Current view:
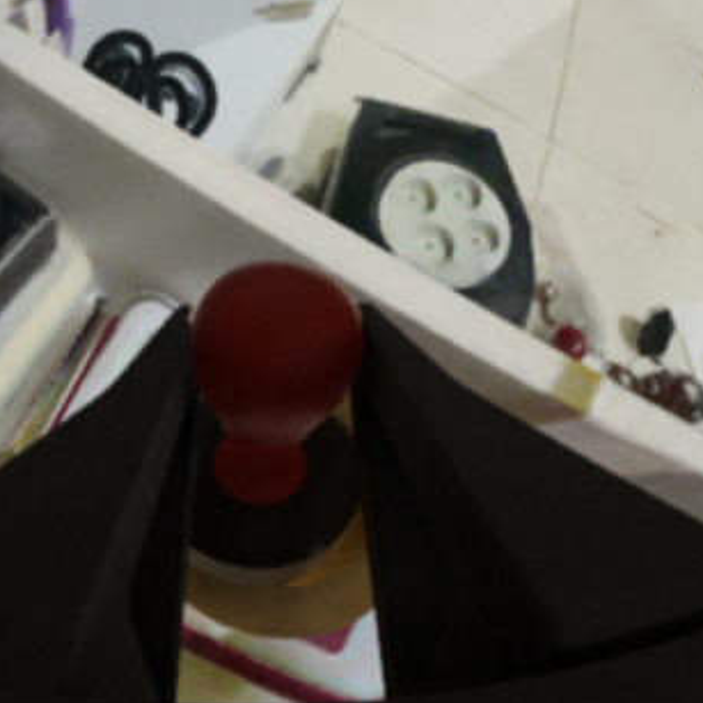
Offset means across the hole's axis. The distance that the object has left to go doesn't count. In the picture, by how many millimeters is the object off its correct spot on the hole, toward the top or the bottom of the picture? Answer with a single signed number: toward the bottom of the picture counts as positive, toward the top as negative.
+2.5 mm
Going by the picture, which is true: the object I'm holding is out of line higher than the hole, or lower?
lower
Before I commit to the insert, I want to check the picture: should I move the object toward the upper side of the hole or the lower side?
Move it toward the upper side in the picture.
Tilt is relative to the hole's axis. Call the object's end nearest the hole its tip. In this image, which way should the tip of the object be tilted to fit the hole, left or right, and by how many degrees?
Left, 9 degrees
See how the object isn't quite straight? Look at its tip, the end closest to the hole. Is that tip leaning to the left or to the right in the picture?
Right
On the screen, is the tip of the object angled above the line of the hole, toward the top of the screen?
No
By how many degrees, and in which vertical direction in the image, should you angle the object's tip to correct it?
14° up
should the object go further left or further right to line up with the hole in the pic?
further right
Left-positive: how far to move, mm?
-10.2 mm
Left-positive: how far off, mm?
10.2 mm
